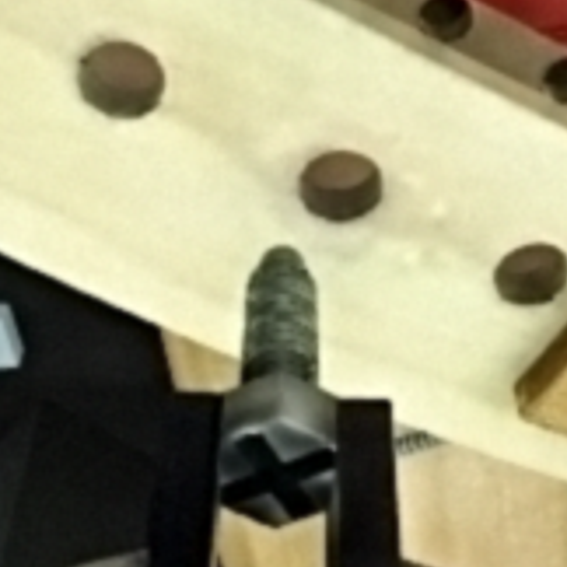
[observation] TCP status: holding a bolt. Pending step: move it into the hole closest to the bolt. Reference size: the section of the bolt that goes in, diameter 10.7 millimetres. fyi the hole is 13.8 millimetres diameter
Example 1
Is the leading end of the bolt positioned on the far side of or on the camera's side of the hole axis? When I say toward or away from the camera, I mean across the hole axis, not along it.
far side
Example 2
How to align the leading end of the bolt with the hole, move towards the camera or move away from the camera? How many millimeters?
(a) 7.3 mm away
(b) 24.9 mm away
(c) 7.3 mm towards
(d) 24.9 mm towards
c
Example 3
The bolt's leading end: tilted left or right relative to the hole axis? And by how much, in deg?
0 deg
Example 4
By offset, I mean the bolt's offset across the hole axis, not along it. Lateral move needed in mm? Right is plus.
10.0 mm
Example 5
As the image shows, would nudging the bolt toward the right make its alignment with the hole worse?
No
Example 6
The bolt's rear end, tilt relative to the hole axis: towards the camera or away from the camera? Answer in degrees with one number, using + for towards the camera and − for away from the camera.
+5
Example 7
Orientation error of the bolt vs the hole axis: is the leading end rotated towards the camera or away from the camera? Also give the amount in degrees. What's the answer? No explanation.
5 deg away
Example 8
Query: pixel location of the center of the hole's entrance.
[340, 187]
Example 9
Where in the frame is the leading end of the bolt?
[282, 263]
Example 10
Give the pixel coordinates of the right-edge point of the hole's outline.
[382, 185]
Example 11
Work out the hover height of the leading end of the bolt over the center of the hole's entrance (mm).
10.8
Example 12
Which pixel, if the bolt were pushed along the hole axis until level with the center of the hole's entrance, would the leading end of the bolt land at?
[282, 225]
